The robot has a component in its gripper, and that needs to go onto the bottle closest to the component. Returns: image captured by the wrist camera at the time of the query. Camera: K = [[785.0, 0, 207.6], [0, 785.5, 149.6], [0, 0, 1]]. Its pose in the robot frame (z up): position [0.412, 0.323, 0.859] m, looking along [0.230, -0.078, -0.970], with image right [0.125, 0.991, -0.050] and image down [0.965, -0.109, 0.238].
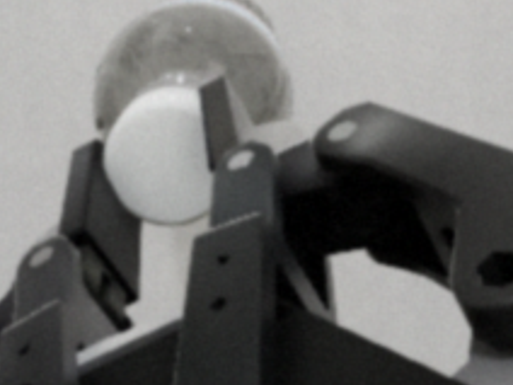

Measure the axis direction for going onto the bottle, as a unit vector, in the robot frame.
[0.00, 0.00, -1.00]

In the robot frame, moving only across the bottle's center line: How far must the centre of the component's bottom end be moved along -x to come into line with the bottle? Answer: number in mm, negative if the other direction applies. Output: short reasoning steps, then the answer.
Move right ≈ -0.6 mm, along [0.12, 0.99, 0.00]
Move toward the bottom of the picture ≈ 1.8 mm, along [0.99, -0.12, 0.00]
x: -0.6 × 0.12 + 1.8 × 0.99 = 1.7 mm
Final answer: -1.7

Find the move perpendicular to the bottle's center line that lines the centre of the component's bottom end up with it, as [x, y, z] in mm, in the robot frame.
[1.7, -0.8, 0.0]

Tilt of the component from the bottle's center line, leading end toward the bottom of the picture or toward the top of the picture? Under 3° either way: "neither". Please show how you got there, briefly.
Leading end at [174, 149]
10 mm back along its center line: [169, 160]
If it were straight, that would be at [170, 159]
The difference has a component of 0.3 px toward the bottom of the picture
At about 4.22 px/mm, that's 0.3 / 4.22 = 0.1 mm
Its back end leans asin(0.1 / 10) = 1° that way, so its leading end points toward the top of the picture
Final answer: neither

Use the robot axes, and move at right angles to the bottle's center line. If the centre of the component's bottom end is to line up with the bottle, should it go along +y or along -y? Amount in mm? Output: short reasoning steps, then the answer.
Move right ≈ -0.6 mm, along [0.12, 0.99, 0.00]
Move toward the bottom of the picture ≈ 1.8 mm, along [0.99, -0.12, 0.00]
y: -0.6 × 0.99 + 1.8 × -0.12 = -0.8 mm
Final answer: -y, 0.8 mm

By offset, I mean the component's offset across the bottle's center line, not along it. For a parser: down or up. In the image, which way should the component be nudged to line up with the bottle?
down

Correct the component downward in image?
Yes

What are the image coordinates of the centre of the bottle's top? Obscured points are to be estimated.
[180, 133]

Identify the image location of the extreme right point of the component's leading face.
[236, 150]

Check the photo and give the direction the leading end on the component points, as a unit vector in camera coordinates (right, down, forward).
[0.05, -0.24, 0.97]

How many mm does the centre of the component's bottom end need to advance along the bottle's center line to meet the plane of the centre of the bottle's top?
Unclear when looking along the axis: roughly 7 to 30 mm. A side view would settle it.

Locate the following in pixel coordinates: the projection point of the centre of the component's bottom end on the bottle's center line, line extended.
[171, 156]
